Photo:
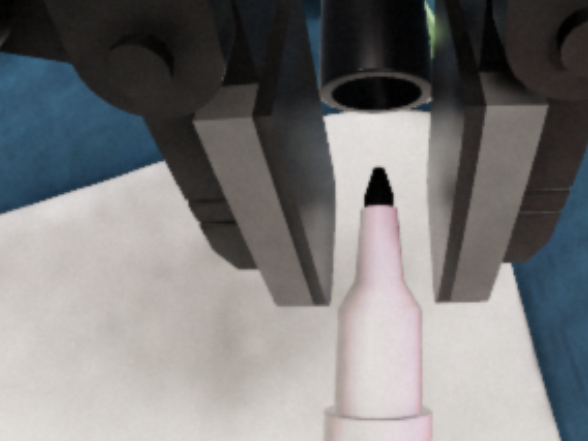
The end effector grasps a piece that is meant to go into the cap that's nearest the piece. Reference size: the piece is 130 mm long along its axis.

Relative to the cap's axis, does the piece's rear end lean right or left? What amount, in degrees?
1° left

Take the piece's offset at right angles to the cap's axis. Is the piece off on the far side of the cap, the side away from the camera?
Yes

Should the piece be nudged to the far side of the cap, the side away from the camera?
No

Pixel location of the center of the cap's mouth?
(376, 94)

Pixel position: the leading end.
(378, 168)

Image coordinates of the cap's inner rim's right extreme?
(421, 93)

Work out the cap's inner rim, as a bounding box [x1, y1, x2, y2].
[331, 76, 422, 110]

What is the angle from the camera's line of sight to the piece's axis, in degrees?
75

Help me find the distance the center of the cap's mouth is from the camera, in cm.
7.4 cm

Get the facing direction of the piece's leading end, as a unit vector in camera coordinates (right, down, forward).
[0.02, -0.96, 0.28]

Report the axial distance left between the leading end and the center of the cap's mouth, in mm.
8.8

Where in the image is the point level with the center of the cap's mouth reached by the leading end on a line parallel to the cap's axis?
(377, 110)

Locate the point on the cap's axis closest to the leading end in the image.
(378, 156)
